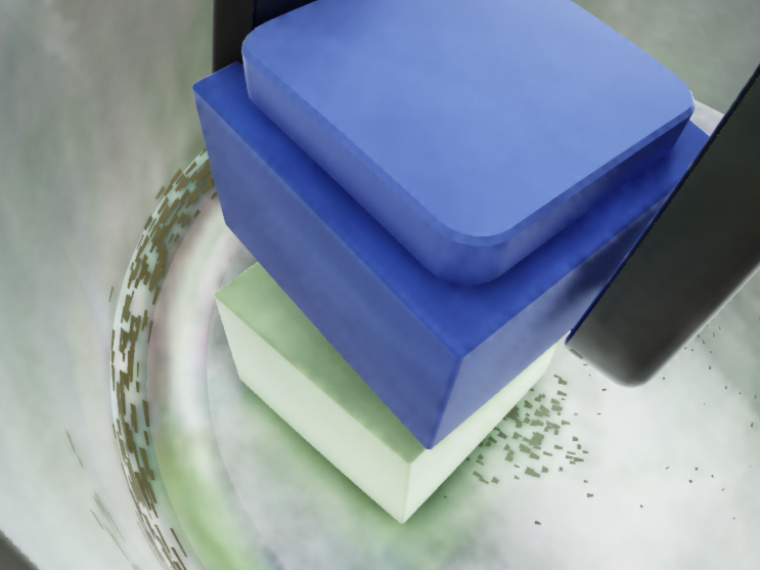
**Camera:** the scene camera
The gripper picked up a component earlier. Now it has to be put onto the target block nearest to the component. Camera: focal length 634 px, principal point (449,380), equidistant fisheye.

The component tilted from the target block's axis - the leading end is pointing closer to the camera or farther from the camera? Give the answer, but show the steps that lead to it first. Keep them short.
Leading end at (439,240)
20 mm back along its center line: (469,91)
If it were straight, that would be at (466,68)
The difference has a component of 19.2 px closer to the camera
At about 6.2 px/mm, that's 19.2 / 6.2 = 3.1 mm
Its rear end leans asin(3.1 / 20) = 9° that way, so its leading end points farther from the camera
Answer: farther
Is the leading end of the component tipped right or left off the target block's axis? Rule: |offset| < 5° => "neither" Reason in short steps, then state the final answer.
Leading end at (439,240)
20 mm back along its center line: (469,91)
If it were straight, that would be at (466,68)
The difference has a component of 4.6 px right
At about 12.8 px/mm, that's 4.6 / 12.8 = 0.4 mm
Its rear end leans asin(0.4 / 20) = 1° that way, so its leading end points left
Answer: neither
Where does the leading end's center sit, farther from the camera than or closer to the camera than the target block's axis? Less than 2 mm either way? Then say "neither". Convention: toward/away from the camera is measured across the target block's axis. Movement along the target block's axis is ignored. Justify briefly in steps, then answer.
Leading end at (439,240), target block at (400,287)
Gap along the axis ≈ 11.0 mm
Pushed straight on, it lands at (429,307)
Its miss has a component of 16.2 px closer to the camera
Scale that way ≈ 6.61 px/mm
Offset = 16.2 / 6.61 = 2.5 mm
Answer: closer
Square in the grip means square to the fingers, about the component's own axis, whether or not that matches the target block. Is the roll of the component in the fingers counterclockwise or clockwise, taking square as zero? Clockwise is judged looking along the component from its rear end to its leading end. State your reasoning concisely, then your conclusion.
Across its leading end, its midline runs from (344,151) to (550,348)
Square in the fingers, that would run from (326,163) to (566,331)
So it's rolled about 10° clockwise
Answer: clockwise
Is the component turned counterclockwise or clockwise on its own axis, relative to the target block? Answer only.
clockwise
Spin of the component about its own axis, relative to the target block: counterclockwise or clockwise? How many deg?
6° clockwise
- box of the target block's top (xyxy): [210, 166, 583, 465]
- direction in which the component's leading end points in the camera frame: [-0.12, 0.39, 0.91]
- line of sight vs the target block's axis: 41°
